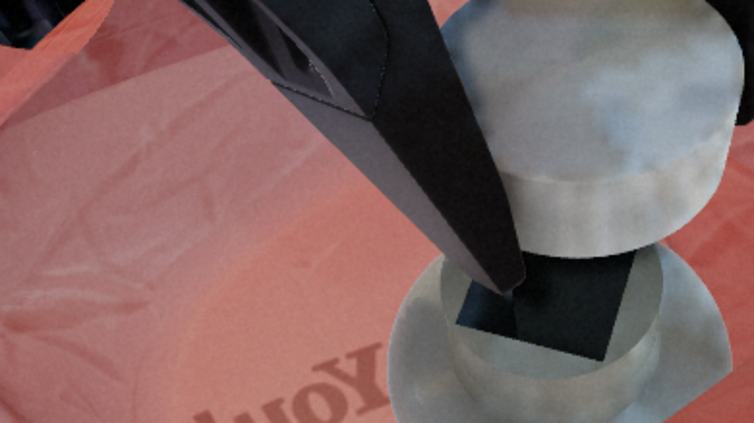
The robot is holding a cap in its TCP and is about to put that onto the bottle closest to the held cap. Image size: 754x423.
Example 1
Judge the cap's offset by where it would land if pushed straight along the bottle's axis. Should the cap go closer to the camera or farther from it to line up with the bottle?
Closer
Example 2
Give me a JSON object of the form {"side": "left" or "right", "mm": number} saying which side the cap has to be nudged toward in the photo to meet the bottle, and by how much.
{"side": "left", "mm": 4.1}
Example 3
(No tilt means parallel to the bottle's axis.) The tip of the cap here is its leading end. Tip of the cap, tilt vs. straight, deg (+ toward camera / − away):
5°
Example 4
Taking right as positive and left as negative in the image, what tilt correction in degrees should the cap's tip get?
2°
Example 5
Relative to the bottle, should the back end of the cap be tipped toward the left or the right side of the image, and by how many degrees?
Toward the left side, 2 degrees
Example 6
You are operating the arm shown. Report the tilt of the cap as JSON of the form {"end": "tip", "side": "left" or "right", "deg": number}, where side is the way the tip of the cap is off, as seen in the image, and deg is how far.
{"end": "tip", "side": "left", "deg": 2}
